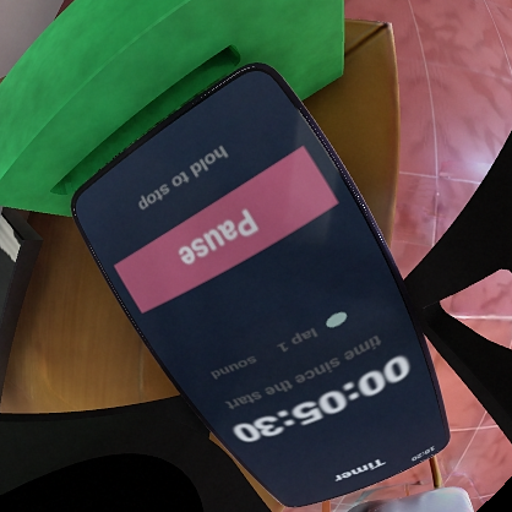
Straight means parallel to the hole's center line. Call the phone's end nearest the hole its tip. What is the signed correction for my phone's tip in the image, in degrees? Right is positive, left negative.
5°

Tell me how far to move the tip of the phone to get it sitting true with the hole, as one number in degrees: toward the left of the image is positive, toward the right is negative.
-5°

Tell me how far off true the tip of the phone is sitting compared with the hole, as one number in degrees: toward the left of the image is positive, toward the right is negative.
5°

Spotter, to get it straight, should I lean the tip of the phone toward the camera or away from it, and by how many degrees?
Away from the camera, 12°

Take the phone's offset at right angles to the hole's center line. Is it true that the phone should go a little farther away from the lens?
Yes

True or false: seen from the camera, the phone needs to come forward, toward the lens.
False

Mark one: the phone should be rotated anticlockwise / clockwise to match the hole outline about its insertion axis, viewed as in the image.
anticlockwise

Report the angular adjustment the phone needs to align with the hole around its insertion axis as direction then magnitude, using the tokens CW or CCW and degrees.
CCW 2

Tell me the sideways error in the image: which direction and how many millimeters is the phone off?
Right, 5 mm

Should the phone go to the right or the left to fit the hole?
It should go to the left.

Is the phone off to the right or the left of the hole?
It's off to the right.
